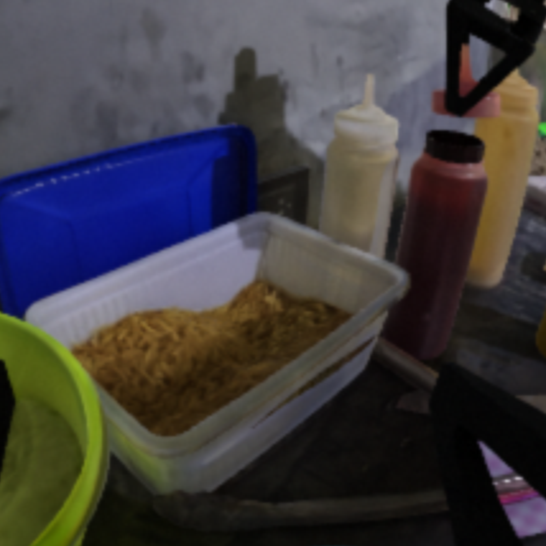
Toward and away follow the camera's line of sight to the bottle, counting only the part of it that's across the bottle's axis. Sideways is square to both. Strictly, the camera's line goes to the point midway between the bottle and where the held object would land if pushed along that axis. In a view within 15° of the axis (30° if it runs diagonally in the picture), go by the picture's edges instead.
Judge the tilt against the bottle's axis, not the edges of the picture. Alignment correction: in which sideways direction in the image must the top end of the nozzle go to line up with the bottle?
Right

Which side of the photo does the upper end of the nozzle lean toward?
The left.

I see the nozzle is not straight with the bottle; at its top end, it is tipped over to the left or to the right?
It is tipped to the left.

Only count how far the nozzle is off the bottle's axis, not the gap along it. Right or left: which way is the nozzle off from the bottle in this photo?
It's off to the right.

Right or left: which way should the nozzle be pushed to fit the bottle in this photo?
It should be pushed to the left.
